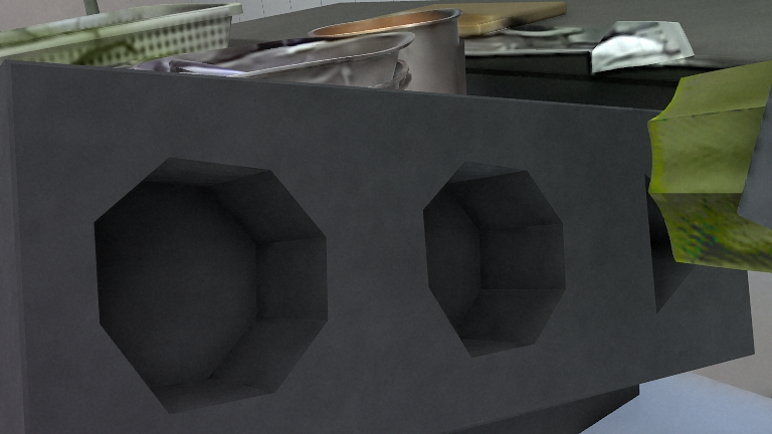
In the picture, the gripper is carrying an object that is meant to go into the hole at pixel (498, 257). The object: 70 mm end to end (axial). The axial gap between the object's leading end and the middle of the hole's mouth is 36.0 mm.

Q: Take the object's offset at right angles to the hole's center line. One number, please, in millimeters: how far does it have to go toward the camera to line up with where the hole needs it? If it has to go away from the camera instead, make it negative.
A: +23.3 mm

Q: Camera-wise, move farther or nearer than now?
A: Nearer

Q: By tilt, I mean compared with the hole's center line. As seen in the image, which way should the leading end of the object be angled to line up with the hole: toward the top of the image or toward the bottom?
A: bottom

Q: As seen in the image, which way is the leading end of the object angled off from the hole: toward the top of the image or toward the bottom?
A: top

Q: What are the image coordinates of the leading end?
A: (695, 171)

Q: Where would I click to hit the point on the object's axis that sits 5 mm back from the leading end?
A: (717, 170)

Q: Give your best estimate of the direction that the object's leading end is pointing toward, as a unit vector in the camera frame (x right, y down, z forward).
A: [-0.60, -0.01, 0.80]

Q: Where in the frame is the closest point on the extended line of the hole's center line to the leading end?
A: (632, 250)

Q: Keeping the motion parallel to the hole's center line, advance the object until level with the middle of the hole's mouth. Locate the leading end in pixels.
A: (561, 189)
